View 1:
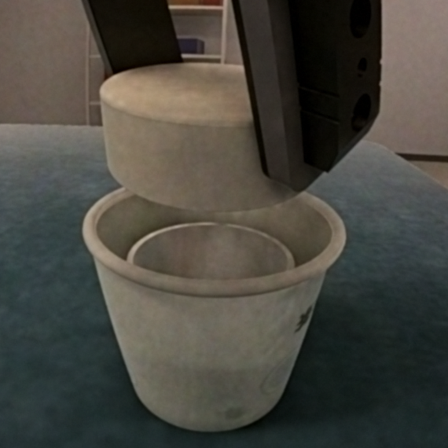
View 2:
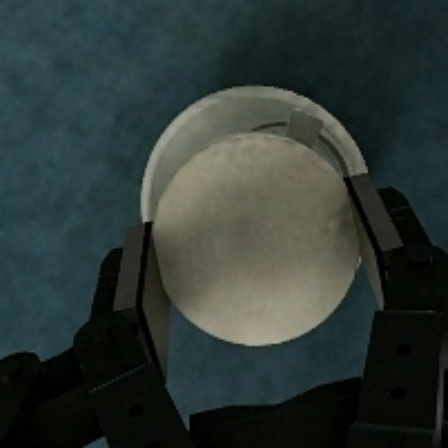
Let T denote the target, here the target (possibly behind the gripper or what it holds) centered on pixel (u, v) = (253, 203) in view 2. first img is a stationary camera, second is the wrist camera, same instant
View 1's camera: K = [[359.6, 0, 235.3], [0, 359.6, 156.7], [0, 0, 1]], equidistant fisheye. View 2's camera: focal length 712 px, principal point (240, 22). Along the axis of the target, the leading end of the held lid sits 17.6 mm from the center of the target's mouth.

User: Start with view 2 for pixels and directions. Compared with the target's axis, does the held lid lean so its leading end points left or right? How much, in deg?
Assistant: 9.6° left
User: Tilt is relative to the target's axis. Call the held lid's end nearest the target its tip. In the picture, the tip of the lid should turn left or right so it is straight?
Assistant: right
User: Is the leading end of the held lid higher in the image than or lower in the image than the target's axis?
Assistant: lower
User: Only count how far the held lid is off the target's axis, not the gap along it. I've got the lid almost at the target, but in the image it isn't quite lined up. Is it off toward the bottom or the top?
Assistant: bottom
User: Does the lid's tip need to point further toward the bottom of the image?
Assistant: Yes
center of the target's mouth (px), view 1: (214, 212)
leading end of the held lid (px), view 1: (212, 155)
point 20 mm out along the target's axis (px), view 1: (216, 142)
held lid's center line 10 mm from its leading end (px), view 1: (214, 118)
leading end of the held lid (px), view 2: (255, 222)
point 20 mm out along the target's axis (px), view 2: (241, 213)
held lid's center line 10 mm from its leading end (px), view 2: (255, 231)
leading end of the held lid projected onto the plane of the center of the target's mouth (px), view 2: (263, 214)
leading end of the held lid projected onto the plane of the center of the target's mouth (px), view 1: (210, 218)
